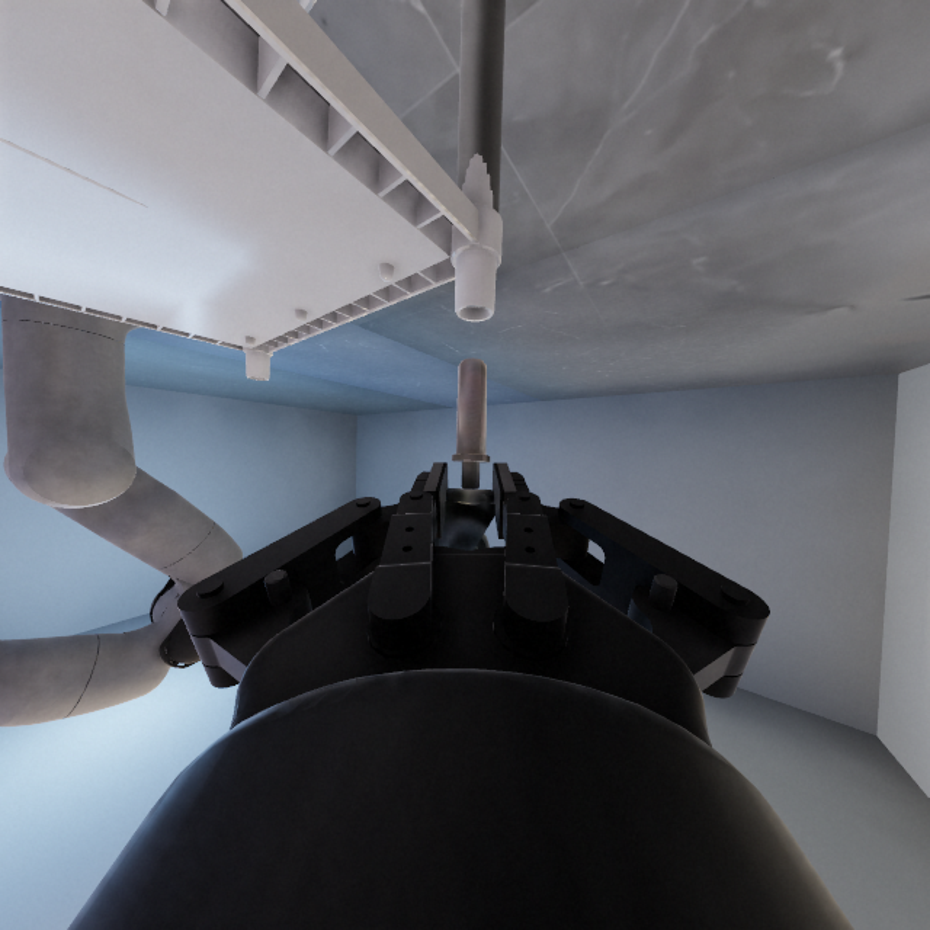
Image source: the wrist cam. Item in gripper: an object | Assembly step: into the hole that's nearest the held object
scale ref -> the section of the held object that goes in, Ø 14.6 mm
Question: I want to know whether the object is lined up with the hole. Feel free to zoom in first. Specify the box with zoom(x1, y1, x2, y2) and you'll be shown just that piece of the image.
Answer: zoom(390, 290, 600, 500)
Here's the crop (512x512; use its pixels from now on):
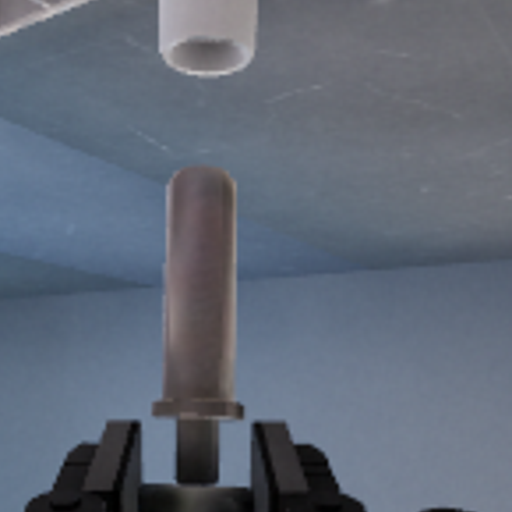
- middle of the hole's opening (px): (206, 56)
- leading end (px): (202, 175)
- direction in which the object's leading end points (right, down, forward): [0.04, -1.00, 0.05]
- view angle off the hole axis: 66 degrees
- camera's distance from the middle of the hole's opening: 17.7 cm
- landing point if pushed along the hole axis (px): (205, 50)
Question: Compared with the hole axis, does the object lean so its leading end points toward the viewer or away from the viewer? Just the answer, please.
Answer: away
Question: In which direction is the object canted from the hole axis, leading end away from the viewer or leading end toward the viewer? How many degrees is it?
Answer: 5 degrees away
